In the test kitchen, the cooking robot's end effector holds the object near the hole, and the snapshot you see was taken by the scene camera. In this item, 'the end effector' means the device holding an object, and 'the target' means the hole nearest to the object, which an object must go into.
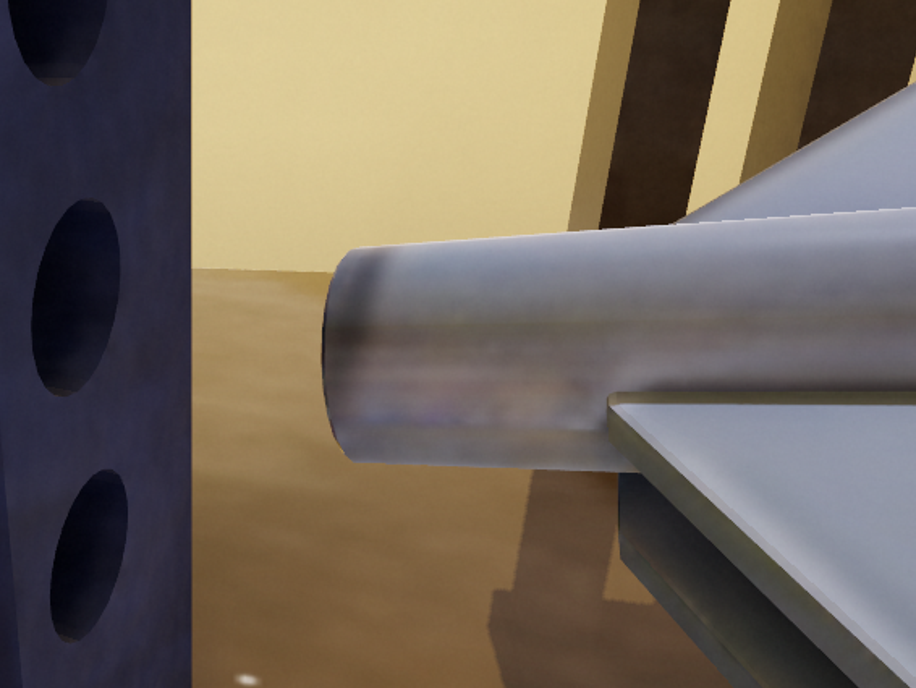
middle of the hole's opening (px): (78, 298)
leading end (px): (354, 355)
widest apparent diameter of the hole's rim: 202 px
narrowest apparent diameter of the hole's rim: 84 px
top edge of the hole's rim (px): (94, 198)
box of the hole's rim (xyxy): [30, 197, 120, 397]
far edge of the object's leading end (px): (385, 358)
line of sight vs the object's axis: 73°
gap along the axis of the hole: 32.4 mm
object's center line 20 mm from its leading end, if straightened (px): (565, 387)
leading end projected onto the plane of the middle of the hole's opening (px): (78, 313)
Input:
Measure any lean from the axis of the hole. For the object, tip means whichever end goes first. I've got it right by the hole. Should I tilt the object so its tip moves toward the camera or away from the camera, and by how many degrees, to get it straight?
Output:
Tip toward the camera, 5°
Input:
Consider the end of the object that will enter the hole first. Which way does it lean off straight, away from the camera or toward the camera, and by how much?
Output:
Away from the camera, 5°
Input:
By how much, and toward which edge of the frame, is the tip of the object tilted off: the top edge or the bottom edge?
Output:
10° toward the bottom edge
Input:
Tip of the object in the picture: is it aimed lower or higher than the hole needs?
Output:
lower
